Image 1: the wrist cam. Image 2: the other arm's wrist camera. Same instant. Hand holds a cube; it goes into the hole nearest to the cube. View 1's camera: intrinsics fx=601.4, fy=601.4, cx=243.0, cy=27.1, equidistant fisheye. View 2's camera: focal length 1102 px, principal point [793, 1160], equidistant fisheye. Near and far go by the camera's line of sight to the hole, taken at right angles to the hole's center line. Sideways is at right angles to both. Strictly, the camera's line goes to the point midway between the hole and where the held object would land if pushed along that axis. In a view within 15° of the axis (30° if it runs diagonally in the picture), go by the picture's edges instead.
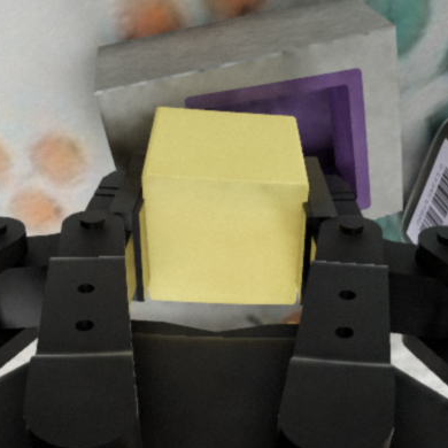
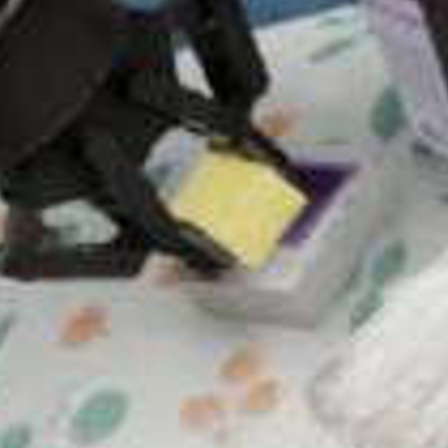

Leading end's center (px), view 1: [226, 171]
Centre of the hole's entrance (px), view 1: [286, 159]
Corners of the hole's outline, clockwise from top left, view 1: [203, 110], [347, 77], [357, 199], [228, 233]
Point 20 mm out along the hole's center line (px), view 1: [306, 198]
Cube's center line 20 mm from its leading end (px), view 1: [224, 212]
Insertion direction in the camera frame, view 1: [-0.19, -0.31, 0.93]
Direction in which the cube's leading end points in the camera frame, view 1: [-0.01, -0.29, 0.96]
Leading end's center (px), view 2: [253, 225]
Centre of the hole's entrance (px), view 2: [284, 200]
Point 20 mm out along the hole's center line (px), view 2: [268, 174]
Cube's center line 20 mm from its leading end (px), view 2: [229, 206]
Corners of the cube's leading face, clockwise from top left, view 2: [246, 182], [308, 199], [260, 269], [200, 251]
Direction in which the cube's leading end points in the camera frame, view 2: [0.07, -0.31, 0.95]
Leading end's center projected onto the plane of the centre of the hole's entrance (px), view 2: [256, 230]
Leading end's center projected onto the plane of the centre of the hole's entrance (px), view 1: [223, 163]
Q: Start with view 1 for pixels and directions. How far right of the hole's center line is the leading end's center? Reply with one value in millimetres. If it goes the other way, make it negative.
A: -16.6
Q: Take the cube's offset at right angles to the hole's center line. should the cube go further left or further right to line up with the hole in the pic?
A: further right
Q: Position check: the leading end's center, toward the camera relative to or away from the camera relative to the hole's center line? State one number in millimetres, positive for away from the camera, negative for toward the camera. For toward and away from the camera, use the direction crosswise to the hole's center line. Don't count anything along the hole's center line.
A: -6.9
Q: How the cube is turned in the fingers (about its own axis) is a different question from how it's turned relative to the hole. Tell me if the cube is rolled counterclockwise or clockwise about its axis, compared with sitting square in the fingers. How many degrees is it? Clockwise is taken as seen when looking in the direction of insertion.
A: Counterclockwise, 0.2 degrees
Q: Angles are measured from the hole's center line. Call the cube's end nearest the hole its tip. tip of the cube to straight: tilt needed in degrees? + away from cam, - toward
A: -5.1°
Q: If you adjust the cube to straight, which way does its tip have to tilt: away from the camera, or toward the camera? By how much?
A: Toward the camera, 5.1 degrees
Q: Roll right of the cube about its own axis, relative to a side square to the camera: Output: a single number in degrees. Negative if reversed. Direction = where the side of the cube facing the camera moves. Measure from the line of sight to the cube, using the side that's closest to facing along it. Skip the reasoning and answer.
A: -1.7
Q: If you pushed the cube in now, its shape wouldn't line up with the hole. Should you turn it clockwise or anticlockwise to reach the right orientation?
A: Turn it anticlockwise.
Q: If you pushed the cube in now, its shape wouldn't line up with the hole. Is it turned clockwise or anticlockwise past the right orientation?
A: It's turned clockwise past it.
